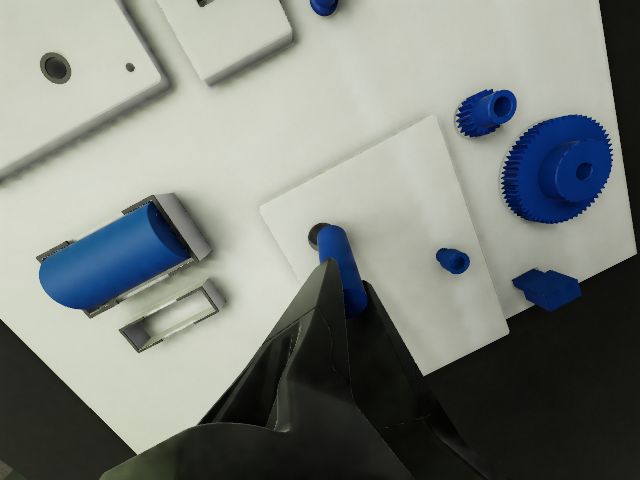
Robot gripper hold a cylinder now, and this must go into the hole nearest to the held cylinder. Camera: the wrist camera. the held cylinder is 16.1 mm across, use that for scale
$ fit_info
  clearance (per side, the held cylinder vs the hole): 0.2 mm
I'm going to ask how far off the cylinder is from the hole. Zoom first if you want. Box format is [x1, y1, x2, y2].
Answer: [280, 180, 400, 300]
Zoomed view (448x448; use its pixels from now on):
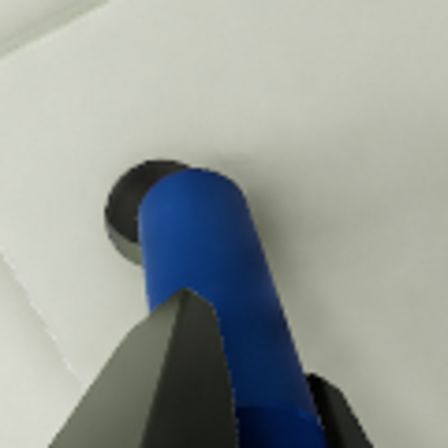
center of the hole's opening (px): (161, 215)
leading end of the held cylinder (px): (193, 216)
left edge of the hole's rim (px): (105, 216)
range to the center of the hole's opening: 13.7 cm
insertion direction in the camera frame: [-0.09, -0.24, 0.97]
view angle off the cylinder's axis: 31°
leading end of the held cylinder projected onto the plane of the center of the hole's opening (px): (188, 209)
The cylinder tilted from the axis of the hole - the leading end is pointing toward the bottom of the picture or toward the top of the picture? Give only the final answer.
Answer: up
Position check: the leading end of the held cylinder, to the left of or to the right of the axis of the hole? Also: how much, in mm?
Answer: right, 4.1 mm
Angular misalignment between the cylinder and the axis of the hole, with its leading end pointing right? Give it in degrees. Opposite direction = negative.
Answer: 1
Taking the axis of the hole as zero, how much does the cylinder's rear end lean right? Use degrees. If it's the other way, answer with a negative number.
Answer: -1
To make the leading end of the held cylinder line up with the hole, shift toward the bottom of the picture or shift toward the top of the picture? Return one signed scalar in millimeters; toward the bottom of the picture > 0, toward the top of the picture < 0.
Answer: 0.8
